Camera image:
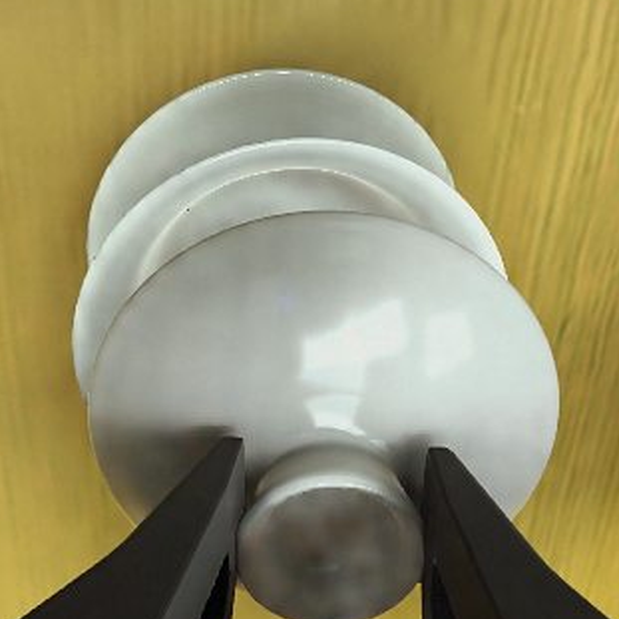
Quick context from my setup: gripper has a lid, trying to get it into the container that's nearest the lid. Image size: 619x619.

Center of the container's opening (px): (299, 347)
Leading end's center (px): (325, 420)
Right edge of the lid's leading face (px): (556, 381)
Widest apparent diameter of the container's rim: 413 px
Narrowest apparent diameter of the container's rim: 348 px
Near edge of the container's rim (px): (255, 157)
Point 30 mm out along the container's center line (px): (320, 444)
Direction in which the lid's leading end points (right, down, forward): [-0.04, -0.40, 0.92]
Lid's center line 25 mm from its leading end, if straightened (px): (353, 537)
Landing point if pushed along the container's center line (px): (300, 315)

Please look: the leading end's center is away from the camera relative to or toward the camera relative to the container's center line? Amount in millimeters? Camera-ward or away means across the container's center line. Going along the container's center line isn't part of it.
Toward, 7.1 mm

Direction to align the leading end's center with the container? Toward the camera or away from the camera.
Away

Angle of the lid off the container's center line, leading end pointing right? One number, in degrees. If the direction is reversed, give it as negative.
7

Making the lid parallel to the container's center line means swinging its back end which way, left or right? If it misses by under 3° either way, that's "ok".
Right

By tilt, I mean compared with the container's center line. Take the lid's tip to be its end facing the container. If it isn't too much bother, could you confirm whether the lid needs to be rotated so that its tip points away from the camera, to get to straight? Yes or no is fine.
No

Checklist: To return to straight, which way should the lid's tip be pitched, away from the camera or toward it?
The tip should be pitched 2° toward the camera.

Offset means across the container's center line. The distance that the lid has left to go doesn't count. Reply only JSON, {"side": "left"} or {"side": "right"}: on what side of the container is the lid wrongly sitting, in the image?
{"side": "right"}
